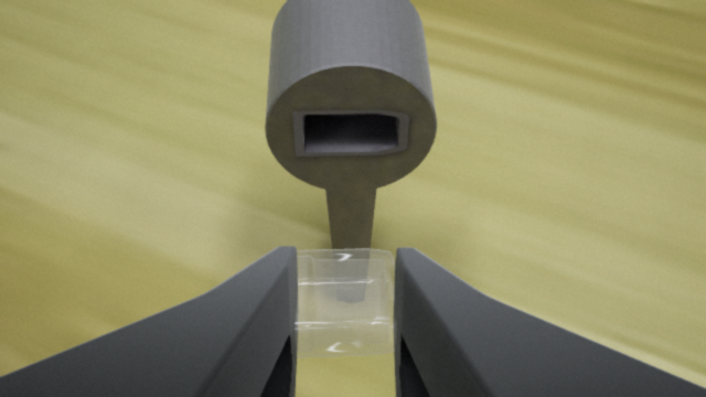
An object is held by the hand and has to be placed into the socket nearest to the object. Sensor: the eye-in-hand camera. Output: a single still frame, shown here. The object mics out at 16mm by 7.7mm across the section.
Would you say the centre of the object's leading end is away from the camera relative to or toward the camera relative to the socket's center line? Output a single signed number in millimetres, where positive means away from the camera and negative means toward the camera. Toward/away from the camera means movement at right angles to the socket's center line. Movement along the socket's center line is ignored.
-1
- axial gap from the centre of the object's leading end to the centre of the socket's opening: 31 mm
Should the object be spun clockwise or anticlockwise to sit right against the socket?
clockwise
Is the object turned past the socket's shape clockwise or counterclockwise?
counterclockwise
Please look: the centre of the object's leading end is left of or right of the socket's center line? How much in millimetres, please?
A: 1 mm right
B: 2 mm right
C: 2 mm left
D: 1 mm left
C
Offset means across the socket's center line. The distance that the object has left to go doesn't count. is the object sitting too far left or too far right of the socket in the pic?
too far left
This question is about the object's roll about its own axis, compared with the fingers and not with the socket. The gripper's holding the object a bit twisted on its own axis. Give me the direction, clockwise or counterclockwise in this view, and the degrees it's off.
Counterclockwise, 2.3°
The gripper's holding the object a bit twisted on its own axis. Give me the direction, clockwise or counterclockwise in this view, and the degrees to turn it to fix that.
Clockwise, 2.3°
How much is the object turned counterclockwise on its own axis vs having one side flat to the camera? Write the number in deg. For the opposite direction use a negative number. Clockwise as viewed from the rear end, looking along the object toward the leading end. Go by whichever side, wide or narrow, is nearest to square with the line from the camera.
+1.8
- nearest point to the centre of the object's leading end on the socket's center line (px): [356, 263]
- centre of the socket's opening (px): [351, 133]
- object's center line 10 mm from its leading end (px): [344, 309]
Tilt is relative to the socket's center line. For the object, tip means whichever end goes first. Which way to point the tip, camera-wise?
Toward the camera.
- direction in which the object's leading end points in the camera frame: [-0.01, -0.67, 0.74]
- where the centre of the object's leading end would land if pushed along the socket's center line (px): [340, 131]
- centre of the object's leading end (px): [344, 261]
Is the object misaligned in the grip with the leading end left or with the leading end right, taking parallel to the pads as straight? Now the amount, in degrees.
0.7 deg left
